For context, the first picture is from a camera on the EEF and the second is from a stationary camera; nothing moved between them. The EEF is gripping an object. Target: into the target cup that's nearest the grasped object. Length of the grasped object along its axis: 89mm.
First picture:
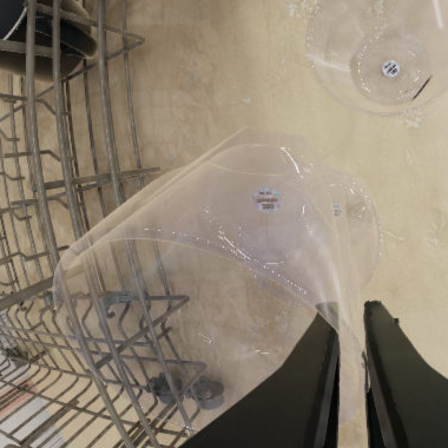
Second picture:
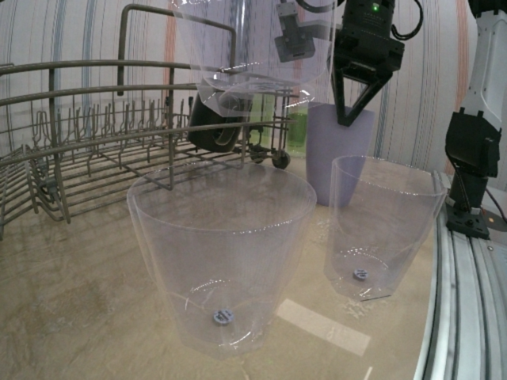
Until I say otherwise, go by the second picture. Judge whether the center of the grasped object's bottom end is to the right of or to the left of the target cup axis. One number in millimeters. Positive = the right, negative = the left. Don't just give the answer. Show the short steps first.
Leading end at x=267, y=93, target cup at x=221, y=184
Gap along the axis ≈ 40.5 mm
Pushed straight in, it lands at x=262, y=170
Its miss has a component of 39.7 px to the right
Scale that way ≈ 2.07 px/mm
Offset = 39.7 / 2.07 = 19.2 mm
Answer: 19.2
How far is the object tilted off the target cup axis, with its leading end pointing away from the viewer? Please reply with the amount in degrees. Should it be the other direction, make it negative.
18
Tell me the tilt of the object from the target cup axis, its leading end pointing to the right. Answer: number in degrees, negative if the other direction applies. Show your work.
Leading end at x=267, y=93
30 mm back along its center line: x=260, y=33
If it were straight, that would be at x=270, y=35
The difference has a component of 10.8 px to the left
At about 2.12 px/mm, that's 10.8 / 2.12 = 5.1 mm
Its back end leans asin(5.1 / 30) = 10° that way, so its leading end points to the right
Answer: 10
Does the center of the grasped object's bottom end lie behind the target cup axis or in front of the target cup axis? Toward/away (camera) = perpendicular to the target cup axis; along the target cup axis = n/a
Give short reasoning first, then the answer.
The second picture: leading end at x=267, y=93, target cup at x=221, y=184
The first picture: leading end at x=268, y=196, target cup at x=305, y=240
Let g be the gap along the axis, d the offset away from the second picture's camera, and s the offset to the right in the second picture
s ≈ 19.2 mm
In the second picture it looks 45.3 mm out along the axis: 0.94 g + 0.34 d - 0.03 s = 45.3
In the first picture it looks -24.3 mm across the axis (down is positive): -1.0 d - 0.07 s = -24.3
Solving: g = 40.5 mm, d = 23.0 mm
Answer: Behind
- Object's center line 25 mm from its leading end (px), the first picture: x=254, y=228
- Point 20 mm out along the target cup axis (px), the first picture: x=294, y=250
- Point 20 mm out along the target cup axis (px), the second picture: x=222, y=139
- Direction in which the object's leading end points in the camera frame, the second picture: [0.11, 0.76, 0.63]
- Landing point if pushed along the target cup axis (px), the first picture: x=296, y=185
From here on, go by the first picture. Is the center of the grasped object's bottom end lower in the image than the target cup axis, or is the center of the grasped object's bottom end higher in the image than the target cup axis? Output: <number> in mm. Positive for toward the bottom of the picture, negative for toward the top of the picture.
-29.6
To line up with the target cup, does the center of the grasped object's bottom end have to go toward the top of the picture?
No
